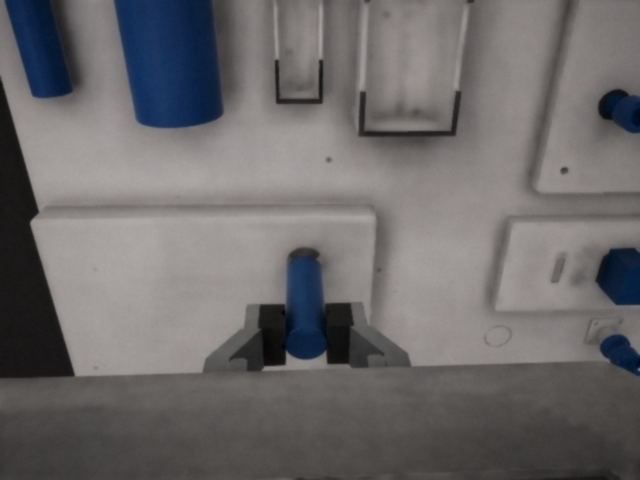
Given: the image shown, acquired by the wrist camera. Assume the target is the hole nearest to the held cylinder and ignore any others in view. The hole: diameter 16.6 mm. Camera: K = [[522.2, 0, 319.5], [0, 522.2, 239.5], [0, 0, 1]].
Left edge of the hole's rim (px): (286, 263)
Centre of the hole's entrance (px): (304, 263)
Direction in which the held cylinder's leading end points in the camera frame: [-0.05, -0.50, 0.86]
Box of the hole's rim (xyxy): [286, 247, 322, 278]
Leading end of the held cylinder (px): (304, 270)
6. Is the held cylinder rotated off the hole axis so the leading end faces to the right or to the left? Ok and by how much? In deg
0°
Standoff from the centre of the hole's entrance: 6.3 mm
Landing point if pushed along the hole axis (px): (304, 262)
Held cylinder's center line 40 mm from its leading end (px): (306, 328)
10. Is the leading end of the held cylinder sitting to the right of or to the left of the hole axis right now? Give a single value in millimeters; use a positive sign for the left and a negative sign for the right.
0.2
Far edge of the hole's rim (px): (304, 278)
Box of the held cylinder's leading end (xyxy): [286, 255, 321, 284]
